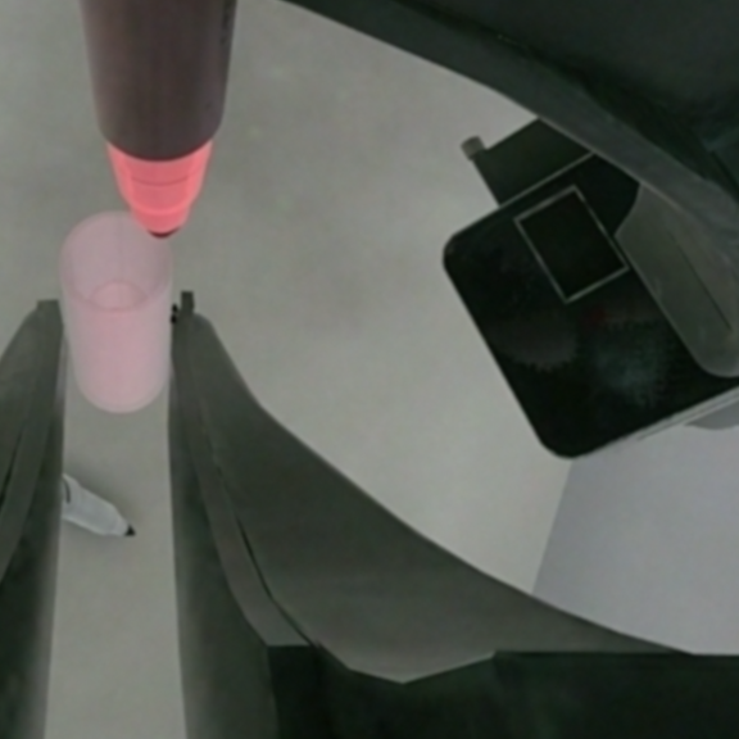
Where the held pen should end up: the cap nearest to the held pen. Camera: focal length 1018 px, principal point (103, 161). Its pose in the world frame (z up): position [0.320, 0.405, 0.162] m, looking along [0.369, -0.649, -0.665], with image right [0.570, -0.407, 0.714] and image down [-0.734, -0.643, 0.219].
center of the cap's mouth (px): (115, 261)
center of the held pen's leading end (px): (163, 230)
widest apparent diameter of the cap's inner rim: 98 px
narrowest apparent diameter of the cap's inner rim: 91 px
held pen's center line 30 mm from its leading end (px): (161, 82)
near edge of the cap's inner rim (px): (115, 308)
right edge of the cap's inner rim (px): (165, 262)
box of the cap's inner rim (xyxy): [66, 217, 164, 308]
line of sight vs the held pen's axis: 24°
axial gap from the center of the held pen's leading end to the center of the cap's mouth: 3.2 mm
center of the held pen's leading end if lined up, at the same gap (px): (115, 250)
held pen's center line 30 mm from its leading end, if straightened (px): (171, 82)
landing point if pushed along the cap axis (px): (162, 242)
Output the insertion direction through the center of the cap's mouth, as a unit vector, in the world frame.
[0.00, -0.89, -0.46]
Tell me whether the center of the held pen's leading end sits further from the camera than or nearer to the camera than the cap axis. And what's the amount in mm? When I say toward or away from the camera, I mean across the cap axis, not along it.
further, 2.3 mm
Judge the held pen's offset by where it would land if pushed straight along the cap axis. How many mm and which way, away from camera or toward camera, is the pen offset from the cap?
2.3 mm away from the camera.
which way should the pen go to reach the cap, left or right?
left
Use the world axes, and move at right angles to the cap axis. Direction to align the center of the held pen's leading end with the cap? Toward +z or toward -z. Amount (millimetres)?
-z, 2.7 mm
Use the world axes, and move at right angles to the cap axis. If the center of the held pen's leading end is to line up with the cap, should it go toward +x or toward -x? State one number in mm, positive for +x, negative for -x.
-4.8
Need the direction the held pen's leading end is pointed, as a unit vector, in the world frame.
[0.01, -0.89, -0.45]
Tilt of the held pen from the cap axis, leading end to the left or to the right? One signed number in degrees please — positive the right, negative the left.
1
